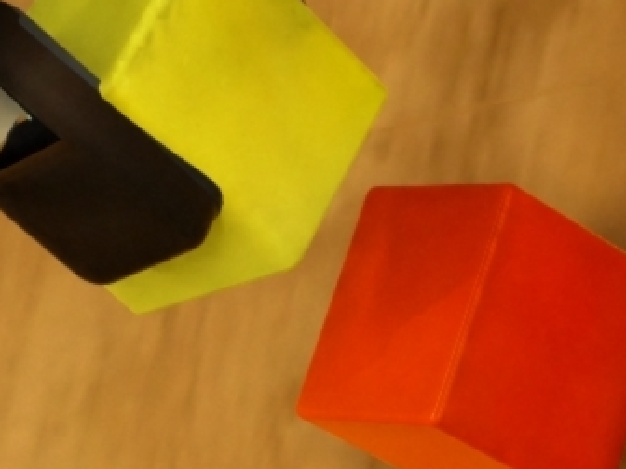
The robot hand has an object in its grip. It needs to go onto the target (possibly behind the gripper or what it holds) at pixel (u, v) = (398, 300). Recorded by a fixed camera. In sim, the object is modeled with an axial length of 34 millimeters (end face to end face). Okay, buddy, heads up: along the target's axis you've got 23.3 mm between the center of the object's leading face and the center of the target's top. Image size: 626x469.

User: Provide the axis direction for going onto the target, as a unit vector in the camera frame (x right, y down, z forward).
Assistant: [0.67, 0.38, 0.64]
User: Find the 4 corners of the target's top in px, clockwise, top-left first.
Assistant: (365, 182), (513, 180), (434, 426), (287, 415)
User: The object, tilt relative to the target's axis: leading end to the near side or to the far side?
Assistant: near side
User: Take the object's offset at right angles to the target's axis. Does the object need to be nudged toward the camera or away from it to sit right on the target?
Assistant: Toward it
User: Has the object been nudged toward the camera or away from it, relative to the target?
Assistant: Away from it
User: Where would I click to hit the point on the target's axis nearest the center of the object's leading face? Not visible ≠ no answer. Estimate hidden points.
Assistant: (266, 226)
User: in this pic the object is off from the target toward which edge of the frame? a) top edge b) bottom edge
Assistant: a
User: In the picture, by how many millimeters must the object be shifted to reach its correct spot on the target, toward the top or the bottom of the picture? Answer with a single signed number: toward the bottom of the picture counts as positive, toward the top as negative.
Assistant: +2 mm
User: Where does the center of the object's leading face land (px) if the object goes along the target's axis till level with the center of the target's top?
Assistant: (395, 279)
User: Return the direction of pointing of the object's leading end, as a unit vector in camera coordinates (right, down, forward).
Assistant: [0.60, 0.59, 0.54]
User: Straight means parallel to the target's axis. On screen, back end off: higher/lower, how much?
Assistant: Higher, 13°
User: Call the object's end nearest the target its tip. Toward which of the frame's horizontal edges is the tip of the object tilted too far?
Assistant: Toward the bottom edge
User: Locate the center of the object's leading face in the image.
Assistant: (263, 204)
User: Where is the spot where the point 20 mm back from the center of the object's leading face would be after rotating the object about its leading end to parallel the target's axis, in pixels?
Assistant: (141, 136)
